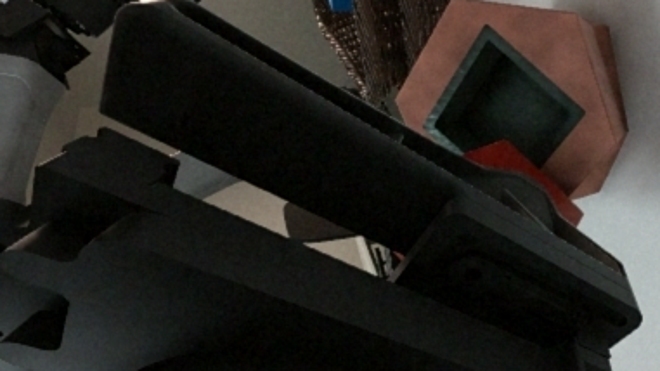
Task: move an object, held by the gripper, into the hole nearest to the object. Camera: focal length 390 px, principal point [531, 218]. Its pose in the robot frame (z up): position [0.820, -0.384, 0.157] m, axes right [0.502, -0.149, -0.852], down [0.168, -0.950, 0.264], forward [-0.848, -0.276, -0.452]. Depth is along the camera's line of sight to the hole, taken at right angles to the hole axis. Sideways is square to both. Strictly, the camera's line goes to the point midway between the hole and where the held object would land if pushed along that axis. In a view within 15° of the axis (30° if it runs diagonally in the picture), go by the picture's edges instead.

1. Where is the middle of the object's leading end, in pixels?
[513, 211]
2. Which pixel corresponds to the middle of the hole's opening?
[498, 120]
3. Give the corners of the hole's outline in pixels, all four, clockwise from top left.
[488, 39], [572, 113], [507, 192], [433, 125]
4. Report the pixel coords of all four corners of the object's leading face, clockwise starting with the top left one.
[505, 137], [586, 213], [520, 278], [448, 210]
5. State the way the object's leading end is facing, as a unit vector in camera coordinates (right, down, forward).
[0.30, -0.31, 0.90]
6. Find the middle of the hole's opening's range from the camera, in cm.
19.4 cm
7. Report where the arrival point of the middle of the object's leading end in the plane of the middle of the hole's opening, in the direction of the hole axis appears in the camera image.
[519, 206]
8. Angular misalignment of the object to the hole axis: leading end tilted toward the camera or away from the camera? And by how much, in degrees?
0 degrees
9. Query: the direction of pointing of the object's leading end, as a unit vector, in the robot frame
[-0.67, 0.00, -0.74]
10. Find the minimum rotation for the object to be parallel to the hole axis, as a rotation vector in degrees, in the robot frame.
[0, 0, 0]
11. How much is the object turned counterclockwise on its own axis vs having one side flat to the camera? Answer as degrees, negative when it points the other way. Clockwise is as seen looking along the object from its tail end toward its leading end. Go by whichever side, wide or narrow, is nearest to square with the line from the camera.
6
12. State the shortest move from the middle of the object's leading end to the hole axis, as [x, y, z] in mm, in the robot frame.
[-2.7, 43.3, 2.5]
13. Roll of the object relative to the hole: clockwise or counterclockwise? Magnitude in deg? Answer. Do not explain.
Clockwise, 1 degree
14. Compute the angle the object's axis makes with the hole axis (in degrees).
0 degrees
